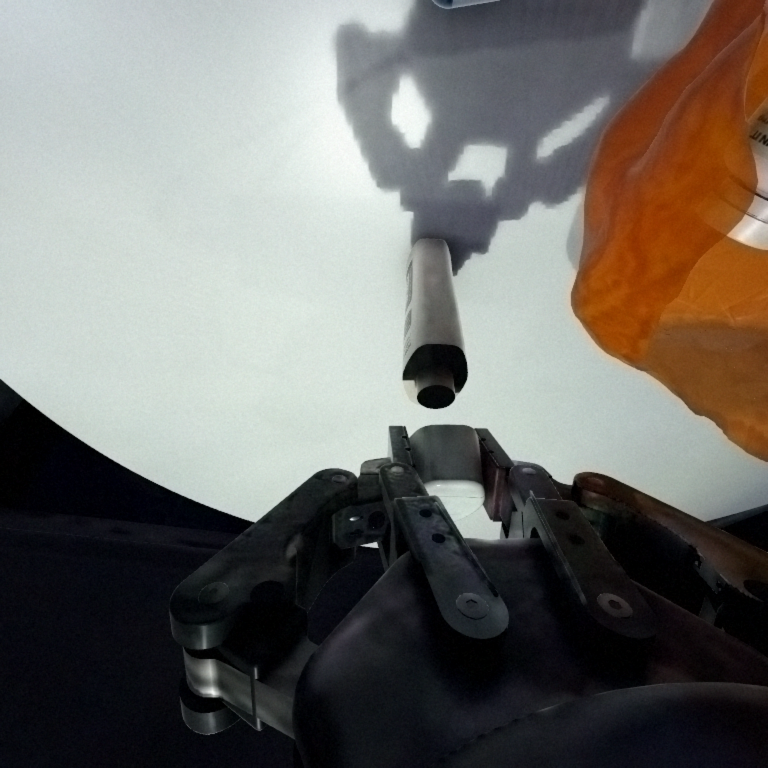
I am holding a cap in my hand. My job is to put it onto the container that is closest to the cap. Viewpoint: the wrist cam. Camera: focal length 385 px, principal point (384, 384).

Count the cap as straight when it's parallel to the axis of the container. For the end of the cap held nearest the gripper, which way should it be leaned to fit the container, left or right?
left

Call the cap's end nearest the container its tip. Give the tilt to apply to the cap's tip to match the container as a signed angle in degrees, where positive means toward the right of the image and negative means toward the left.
+2°

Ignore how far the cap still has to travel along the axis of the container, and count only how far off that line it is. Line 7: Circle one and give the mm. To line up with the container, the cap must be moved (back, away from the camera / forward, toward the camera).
Back, away from the camera, 2.6 mm

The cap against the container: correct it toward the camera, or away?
away

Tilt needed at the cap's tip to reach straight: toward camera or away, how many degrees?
Away, 6°

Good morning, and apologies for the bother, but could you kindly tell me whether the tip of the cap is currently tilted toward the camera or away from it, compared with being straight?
Toward
